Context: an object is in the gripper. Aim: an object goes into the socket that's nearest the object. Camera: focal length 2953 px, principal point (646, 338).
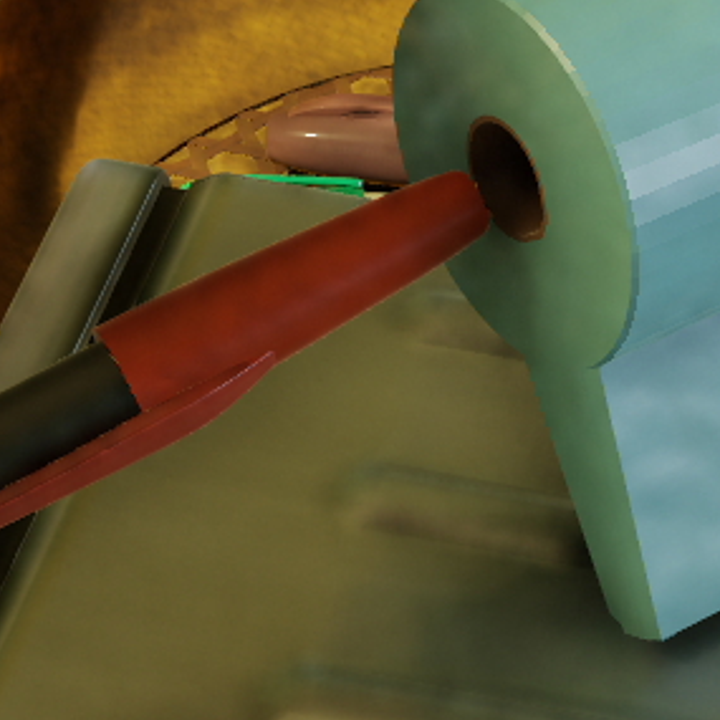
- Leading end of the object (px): (474, 199)
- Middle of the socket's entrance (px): (506, 180)
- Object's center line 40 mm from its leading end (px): (91, 397)
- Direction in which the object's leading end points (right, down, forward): [0.85, -0.46, 0.26]
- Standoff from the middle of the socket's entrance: 2 mm
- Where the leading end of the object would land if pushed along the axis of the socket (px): (494, 190)
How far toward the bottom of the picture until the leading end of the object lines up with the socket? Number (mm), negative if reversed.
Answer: 0
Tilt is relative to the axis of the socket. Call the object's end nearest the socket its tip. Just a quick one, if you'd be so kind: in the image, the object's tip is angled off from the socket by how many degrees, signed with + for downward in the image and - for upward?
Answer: -5°
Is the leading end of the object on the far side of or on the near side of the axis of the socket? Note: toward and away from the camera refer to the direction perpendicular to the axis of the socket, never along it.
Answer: Far side
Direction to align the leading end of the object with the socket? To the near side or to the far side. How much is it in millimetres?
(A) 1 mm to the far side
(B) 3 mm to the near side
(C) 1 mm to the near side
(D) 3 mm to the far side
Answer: B
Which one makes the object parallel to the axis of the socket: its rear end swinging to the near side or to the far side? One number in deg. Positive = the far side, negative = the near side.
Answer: -15
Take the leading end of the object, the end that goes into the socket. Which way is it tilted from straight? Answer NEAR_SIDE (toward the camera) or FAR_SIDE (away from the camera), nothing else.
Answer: NEAR_SIDE
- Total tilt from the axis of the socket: 16 degrees
